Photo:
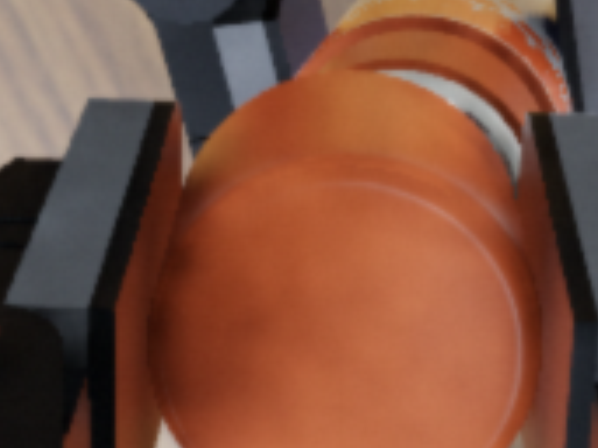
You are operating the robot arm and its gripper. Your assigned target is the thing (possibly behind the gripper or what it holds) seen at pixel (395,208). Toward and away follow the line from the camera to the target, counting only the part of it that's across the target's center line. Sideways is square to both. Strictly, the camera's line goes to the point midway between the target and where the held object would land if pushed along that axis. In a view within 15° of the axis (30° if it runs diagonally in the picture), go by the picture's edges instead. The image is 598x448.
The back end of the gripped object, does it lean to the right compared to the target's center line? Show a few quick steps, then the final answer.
Leading end at (348, 236)
20 mm back along its center line: (346, 328)
If it were straight, that would be at (307, 314)
The difference has a component of 41.6 px to the right
At about 14.32 px/mm, that's 41.6 / 14.32 = 2.9 mm
Its back end leans asin(2.9 / 20) = 8° that way, so its leading end points to the left
=> yes
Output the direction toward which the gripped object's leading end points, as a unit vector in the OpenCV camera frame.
[-0.03, -0.19, 0.98]
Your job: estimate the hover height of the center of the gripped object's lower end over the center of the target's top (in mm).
9.5 mm
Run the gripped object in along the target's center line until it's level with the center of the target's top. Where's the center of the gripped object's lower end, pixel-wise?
(364, 206)
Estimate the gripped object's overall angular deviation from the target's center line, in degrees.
8°
